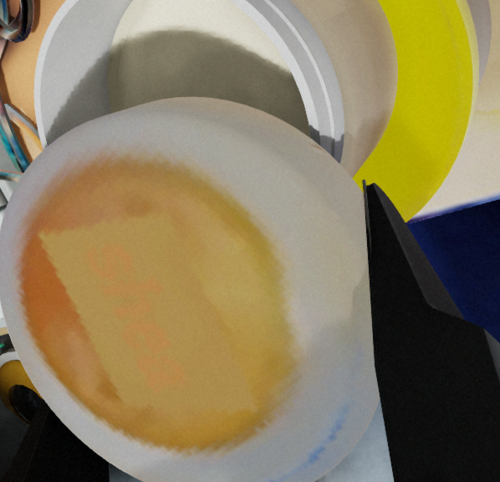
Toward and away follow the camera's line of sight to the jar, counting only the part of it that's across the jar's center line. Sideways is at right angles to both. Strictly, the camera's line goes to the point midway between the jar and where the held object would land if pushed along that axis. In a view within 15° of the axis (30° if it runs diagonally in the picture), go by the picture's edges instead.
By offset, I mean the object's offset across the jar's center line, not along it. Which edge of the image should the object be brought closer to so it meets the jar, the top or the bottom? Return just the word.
top
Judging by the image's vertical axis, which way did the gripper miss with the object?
Down
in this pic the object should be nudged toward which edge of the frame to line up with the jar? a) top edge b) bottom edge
a
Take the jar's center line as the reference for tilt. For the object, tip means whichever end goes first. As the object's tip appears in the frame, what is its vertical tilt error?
Tip tilted down
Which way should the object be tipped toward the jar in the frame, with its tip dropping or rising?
rising
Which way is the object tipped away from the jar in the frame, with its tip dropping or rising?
dropping
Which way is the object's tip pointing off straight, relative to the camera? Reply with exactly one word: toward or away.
away
